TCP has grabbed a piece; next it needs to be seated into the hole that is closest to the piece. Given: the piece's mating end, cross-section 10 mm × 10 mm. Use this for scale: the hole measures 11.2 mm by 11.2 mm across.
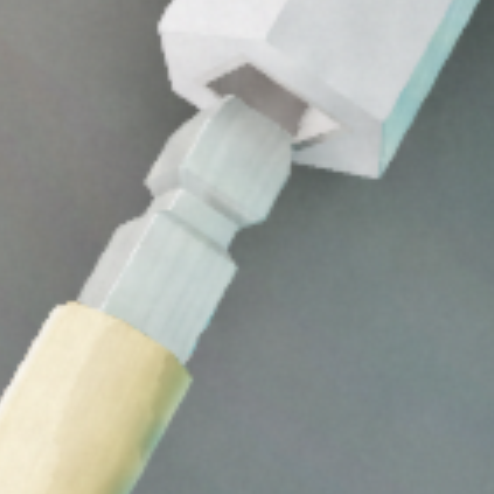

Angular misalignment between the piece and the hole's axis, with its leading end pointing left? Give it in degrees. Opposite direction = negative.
0
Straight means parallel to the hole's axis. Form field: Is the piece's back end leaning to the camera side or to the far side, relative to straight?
The back end leans 3° to the camera side.
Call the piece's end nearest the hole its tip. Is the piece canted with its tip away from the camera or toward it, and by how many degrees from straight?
Tip away from the camera, 3°
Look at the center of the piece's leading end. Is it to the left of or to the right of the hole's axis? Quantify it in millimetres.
1.1 mm left
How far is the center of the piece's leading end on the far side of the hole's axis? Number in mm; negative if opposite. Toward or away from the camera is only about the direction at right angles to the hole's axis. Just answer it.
3.0
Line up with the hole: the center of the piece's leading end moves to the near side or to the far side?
near side
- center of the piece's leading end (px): (246, 122)
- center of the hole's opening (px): (269, 104)
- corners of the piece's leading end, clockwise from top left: (196, 108), (230, 88), (299, 136), (262, 153)
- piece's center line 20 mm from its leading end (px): (153, 288)
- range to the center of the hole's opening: 14.8 cm
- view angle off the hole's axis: 69°
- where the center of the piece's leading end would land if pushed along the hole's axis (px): (254, 109)
